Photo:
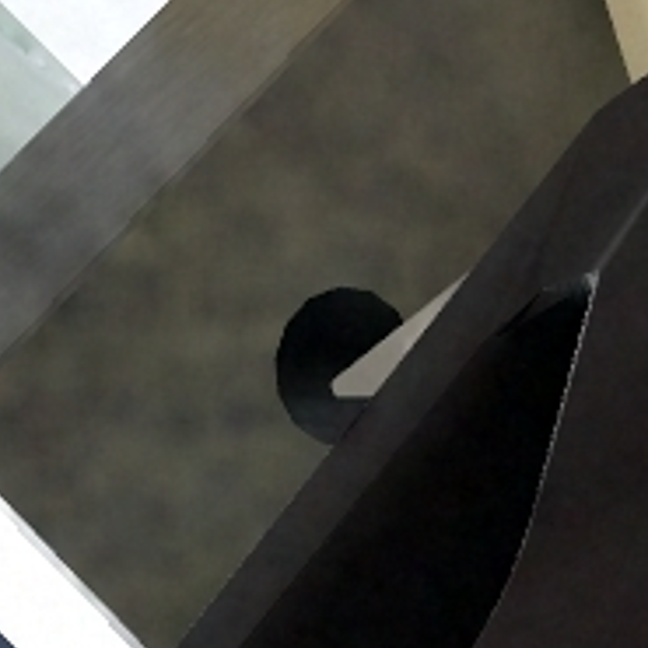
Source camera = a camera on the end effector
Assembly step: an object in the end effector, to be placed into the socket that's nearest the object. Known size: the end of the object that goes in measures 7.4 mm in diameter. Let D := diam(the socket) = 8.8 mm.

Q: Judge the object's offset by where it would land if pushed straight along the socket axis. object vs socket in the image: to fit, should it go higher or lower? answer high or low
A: high

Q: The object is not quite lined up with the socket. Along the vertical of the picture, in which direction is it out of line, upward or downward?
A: Downward

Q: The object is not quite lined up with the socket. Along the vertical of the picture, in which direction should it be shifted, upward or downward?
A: Upward

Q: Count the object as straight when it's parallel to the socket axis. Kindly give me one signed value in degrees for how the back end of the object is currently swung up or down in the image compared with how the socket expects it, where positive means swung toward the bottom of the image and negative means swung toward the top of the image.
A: -12°

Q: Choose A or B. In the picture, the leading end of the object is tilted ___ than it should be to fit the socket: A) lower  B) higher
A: A

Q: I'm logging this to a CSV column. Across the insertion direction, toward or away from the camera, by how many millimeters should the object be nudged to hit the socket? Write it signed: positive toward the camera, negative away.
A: -1.9

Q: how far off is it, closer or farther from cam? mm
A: closer, 1.9 mm

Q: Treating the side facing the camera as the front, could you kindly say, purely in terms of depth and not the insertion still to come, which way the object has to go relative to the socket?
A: Toward the back
